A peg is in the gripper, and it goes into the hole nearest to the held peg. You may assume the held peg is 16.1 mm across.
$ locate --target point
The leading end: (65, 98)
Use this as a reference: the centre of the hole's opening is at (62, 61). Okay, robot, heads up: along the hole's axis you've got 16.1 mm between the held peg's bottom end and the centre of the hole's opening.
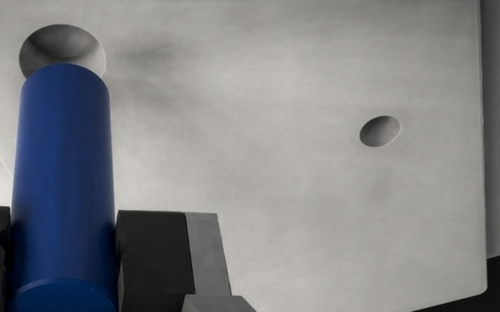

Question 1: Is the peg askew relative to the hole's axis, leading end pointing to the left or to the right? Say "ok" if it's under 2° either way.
ok
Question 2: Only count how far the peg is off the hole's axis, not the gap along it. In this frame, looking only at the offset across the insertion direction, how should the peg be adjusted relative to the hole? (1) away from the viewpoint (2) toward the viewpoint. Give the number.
1
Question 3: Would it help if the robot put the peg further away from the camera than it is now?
Yes
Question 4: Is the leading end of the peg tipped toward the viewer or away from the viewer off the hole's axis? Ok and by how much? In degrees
0°
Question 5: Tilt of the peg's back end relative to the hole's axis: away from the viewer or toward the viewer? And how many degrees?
0°
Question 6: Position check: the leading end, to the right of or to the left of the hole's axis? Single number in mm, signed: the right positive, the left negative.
0.5
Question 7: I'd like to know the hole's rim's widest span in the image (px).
85 px
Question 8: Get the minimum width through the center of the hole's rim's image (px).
70 px
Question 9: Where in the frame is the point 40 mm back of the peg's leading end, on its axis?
(62, 267)
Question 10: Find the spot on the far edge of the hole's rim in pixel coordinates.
(62, 96)
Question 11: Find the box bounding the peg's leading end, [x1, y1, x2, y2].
[20, 61, 109, 132]
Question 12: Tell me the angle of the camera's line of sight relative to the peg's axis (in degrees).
38°
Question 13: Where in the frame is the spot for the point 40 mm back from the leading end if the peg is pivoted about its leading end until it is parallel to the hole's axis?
(64, 267)
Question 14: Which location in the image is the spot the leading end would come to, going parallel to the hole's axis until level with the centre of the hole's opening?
(65, 47)
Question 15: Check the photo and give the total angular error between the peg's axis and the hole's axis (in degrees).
0°
